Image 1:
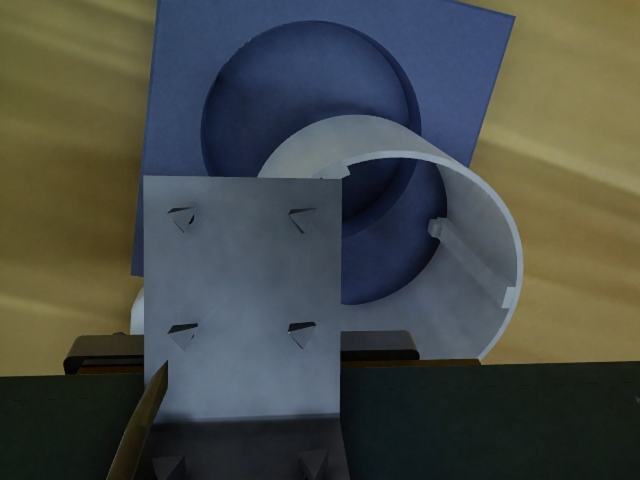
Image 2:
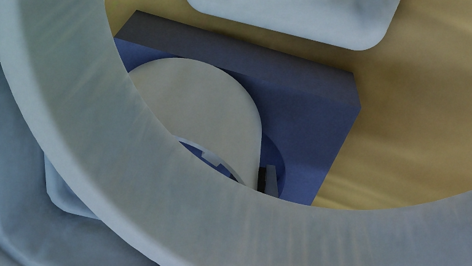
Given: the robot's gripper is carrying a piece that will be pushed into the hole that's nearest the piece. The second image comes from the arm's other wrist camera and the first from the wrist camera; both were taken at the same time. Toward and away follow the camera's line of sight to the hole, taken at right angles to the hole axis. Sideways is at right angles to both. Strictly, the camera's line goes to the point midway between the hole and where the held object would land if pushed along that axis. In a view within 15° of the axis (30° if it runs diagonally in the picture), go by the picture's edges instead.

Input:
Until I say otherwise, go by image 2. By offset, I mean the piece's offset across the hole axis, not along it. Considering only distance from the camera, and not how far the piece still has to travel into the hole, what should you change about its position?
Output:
Move it farther from the camera

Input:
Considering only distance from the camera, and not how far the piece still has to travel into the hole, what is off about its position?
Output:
It is too close to the camera

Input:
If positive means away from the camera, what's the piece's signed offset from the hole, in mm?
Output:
-27.3 mm

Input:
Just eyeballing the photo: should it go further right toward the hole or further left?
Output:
It should go further right.

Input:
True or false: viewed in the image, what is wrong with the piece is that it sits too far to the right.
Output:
False

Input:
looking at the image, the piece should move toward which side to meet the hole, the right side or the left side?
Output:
the right side
